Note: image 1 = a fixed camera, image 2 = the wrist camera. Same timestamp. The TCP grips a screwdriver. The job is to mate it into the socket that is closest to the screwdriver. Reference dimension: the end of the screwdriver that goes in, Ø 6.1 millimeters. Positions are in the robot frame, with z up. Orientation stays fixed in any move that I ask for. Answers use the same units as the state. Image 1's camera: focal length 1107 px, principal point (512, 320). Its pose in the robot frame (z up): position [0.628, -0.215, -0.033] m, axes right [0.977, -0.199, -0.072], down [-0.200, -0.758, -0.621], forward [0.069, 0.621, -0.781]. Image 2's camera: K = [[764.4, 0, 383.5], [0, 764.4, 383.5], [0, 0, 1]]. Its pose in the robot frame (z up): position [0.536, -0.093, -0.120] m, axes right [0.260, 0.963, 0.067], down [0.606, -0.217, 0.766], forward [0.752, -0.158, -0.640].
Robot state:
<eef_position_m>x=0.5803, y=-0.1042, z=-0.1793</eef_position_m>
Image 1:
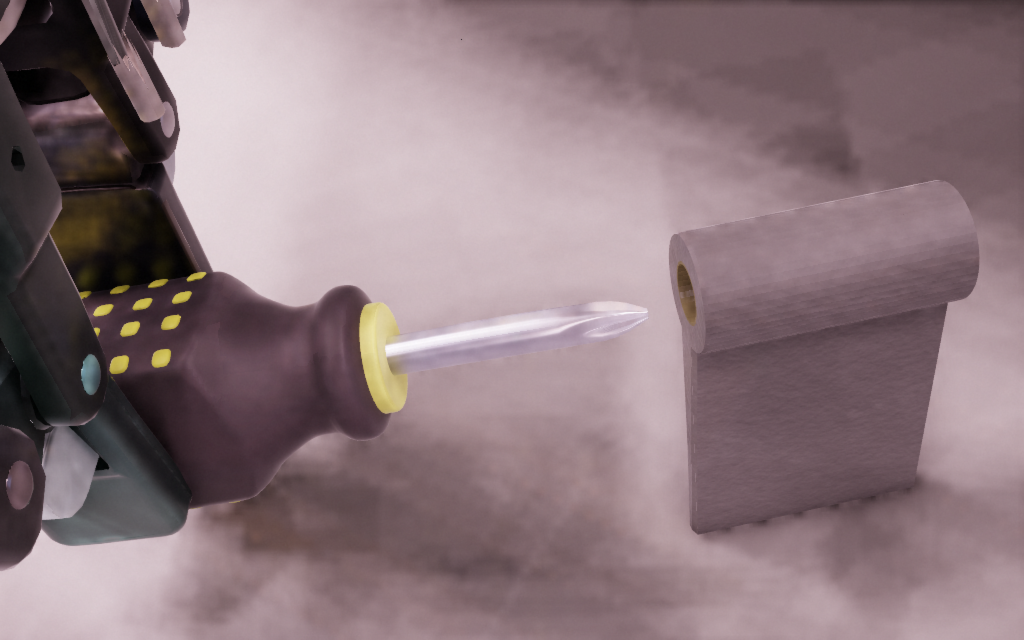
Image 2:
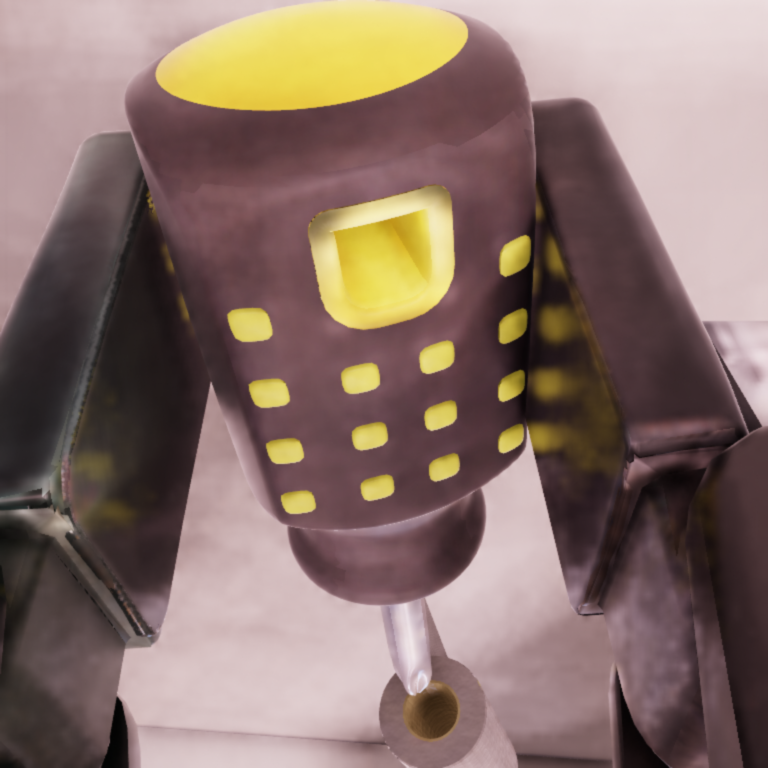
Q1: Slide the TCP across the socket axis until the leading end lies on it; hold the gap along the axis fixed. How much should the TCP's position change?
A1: x=0.0000, y=0.0010, z=0.0014
